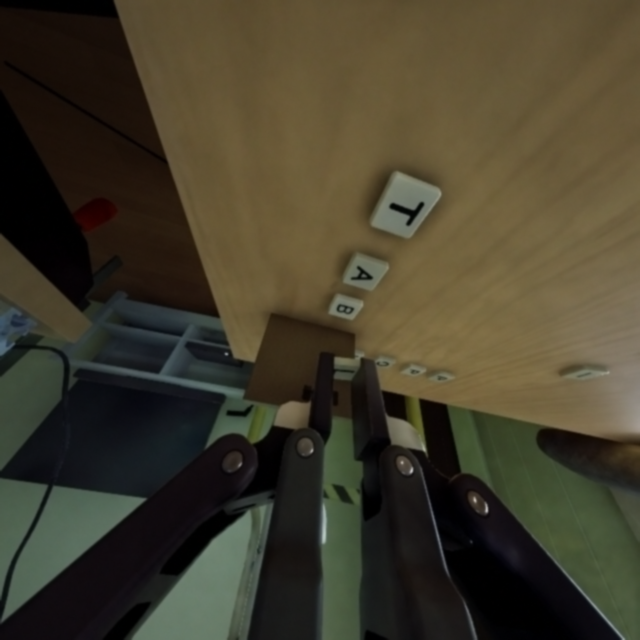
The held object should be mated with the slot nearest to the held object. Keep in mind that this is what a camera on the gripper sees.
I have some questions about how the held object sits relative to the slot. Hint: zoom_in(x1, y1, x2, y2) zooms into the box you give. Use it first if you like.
zoom_in(280, 310, 380, 410)
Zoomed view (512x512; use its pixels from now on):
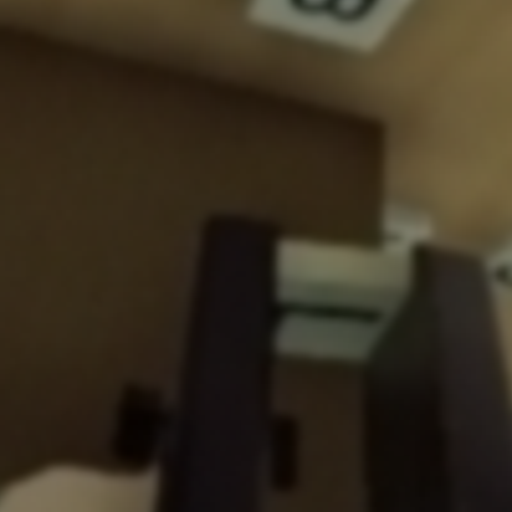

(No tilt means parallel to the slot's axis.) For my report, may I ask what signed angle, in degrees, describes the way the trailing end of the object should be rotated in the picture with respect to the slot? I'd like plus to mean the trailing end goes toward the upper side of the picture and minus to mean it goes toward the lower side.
-6°

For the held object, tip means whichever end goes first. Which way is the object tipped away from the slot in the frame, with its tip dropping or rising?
dropping

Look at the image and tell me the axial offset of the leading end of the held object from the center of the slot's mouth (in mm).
26.5

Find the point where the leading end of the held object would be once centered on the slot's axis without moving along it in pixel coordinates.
(274, 390)

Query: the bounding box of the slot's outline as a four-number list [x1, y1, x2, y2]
[111, 383, 299, 493]

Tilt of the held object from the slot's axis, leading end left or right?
Right

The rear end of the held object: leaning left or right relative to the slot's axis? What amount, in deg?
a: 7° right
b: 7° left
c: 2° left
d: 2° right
b

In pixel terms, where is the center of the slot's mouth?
(208, 438)

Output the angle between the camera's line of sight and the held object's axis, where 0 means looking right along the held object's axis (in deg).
25

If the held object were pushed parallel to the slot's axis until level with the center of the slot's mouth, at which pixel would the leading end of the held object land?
(231, 393)

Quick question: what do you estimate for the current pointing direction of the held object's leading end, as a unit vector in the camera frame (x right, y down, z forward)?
[-0.13, 0.61, 0.78]

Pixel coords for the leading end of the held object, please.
(299, 338)

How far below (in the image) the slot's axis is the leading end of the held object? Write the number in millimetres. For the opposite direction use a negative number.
-5.6

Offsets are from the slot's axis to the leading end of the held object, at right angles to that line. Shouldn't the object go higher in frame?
No

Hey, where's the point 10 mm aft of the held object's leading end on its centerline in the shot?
(319, 301)
